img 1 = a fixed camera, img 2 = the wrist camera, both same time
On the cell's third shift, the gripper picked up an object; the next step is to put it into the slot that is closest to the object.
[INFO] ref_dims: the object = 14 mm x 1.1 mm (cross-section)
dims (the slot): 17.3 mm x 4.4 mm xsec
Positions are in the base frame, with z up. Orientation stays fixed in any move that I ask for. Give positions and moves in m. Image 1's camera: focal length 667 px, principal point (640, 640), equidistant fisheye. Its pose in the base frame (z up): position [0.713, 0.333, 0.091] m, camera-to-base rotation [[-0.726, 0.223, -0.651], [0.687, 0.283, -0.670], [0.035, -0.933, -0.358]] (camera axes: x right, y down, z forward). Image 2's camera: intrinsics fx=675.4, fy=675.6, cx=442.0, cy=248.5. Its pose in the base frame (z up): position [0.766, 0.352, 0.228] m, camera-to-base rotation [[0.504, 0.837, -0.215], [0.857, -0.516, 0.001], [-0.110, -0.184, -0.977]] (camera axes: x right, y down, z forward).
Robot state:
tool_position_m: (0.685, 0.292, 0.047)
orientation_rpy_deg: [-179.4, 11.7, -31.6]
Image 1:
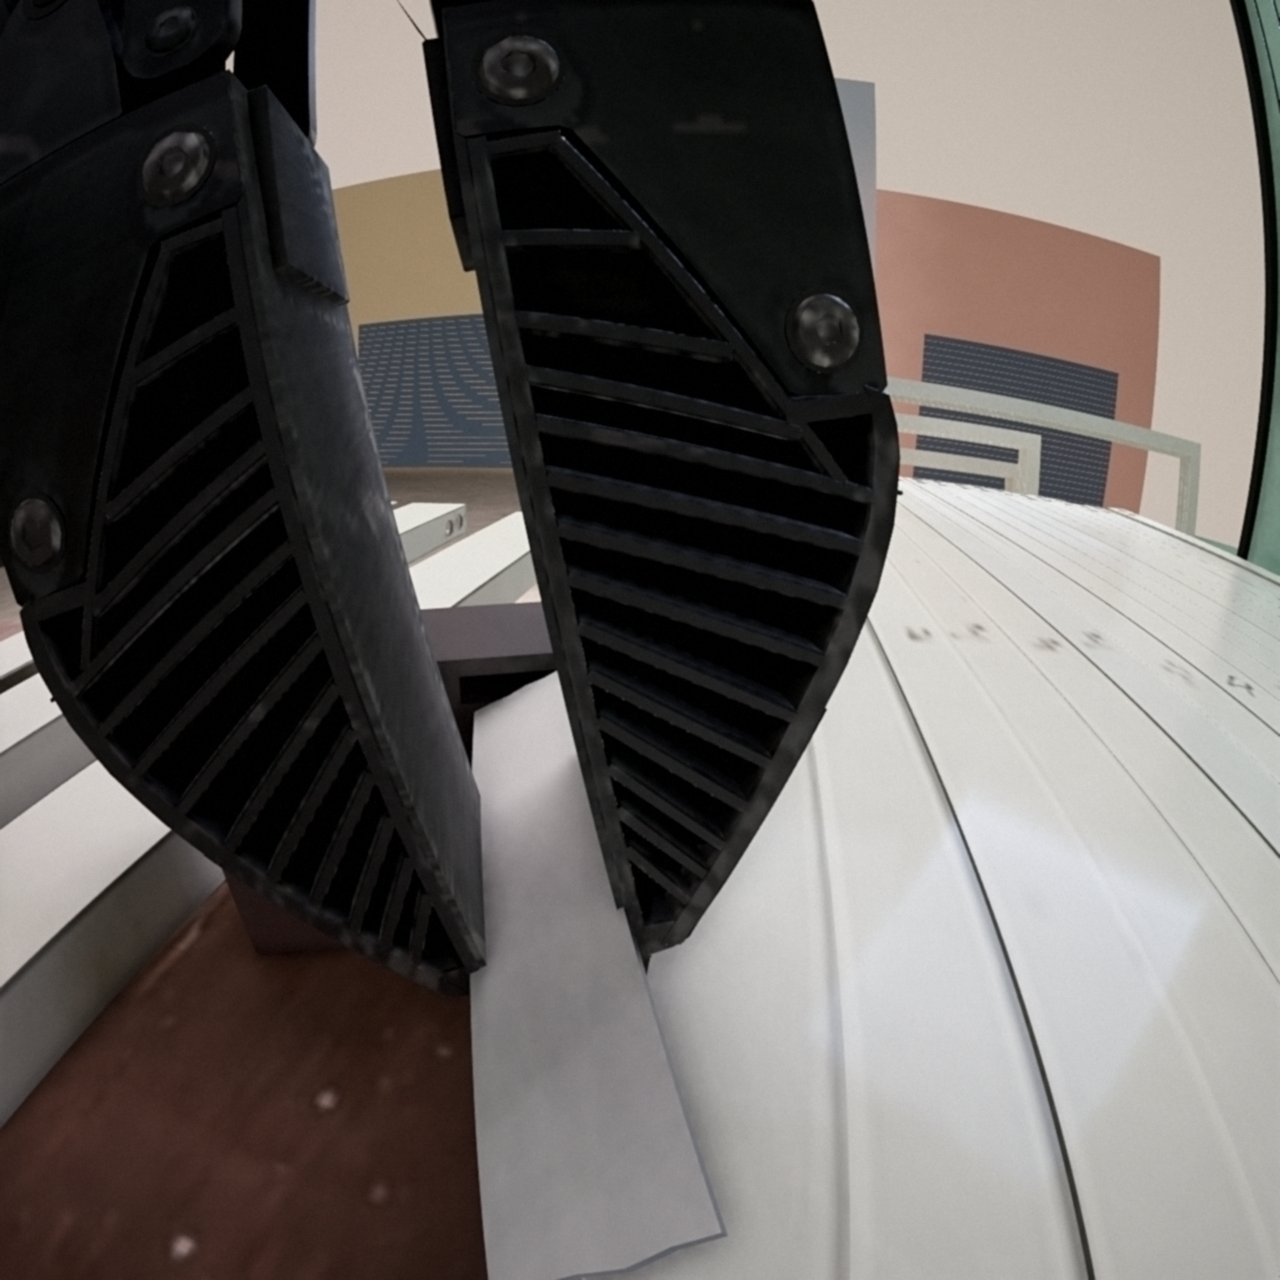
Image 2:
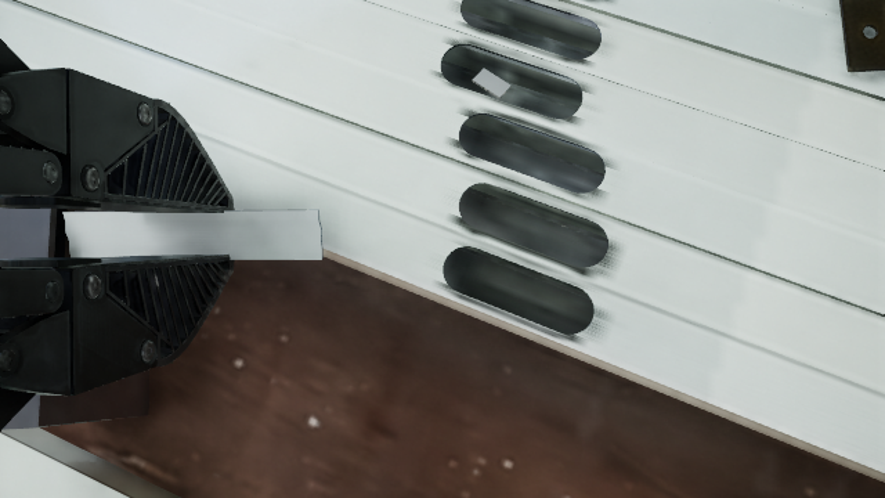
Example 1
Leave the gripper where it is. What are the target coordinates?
(0.685, 0.292, 0.047)
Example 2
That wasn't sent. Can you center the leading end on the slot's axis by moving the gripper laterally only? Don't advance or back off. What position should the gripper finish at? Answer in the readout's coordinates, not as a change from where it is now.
(0.685, 0.292, 0.047)
